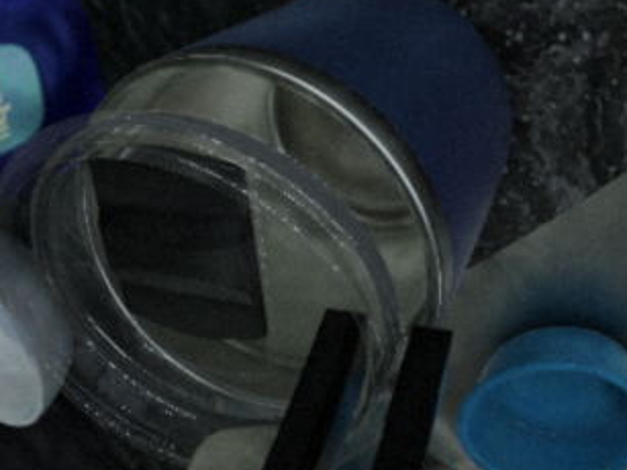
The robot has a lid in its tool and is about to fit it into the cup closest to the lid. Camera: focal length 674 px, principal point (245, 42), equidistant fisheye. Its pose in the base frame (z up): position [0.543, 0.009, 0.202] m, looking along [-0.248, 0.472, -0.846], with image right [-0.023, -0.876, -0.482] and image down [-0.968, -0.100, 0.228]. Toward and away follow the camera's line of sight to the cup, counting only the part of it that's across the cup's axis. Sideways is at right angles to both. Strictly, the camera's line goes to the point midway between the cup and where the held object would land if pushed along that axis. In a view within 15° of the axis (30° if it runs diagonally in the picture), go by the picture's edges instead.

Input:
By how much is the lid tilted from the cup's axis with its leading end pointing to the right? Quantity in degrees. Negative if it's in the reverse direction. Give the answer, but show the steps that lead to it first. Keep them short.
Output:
Leading end at (206, 284)
10 mm back along its center line: (185, 314)
If it were straight, that would be at (179, 309)
The difference has a component of 7.1 px to the right
At about 5.08 px/mm, that's 7.1 / 5.08 = 1.4 mm
Its rear end leans asin(1.4 / 10) = 8° that way, so its leading end points to the left
Answer: -8
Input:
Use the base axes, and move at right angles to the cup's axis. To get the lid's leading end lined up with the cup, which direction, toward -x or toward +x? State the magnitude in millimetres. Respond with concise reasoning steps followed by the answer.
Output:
Move to the right ≈ 0.1 mm, along [-0.62, -0.78, 0.00]
Move further from the camera ≈ -4.1 mm, along [-0.78, 0.62, 0.00]
x: 0.1 × -0.62 + -4.1 × -0.78 = 3.1 mm
Answer: +x, 3.1 mm
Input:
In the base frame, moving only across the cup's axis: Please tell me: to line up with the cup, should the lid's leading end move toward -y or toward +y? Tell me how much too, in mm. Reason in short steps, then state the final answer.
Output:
Move to the right ≈ 0.1 mm, along [-0.62, -0.78, 0.00]
Move further from the camera ≈ -4.1 mm, along [-0.78, 0.62, 0.00]
y: 0.1 × -0.78 + -4.1 × 0.62 = -2.6 mm
Answer: -y, 2.6 mm
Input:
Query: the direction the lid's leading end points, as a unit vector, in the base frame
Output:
[0.09, 0.11, -0.99]
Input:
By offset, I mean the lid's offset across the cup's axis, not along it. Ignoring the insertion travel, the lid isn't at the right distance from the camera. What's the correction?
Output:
Bring it closer to the camera.
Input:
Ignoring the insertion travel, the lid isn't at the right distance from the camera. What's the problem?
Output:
It's too far from the camera.
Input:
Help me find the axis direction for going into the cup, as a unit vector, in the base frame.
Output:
[0.00, 0.00, -1.00]
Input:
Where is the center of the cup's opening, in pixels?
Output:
(233, 259)
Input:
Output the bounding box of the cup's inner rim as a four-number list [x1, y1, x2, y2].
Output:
[82, 69, 426, 409]
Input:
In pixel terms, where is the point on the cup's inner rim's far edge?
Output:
(147, 339)
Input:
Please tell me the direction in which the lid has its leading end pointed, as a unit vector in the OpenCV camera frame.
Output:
[0.38, -0.32, 0.87]
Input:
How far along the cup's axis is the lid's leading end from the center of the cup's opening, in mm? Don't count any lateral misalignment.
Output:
6.8 mm
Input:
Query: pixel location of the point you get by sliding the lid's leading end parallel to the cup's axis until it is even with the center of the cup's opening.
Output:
(223, 268)
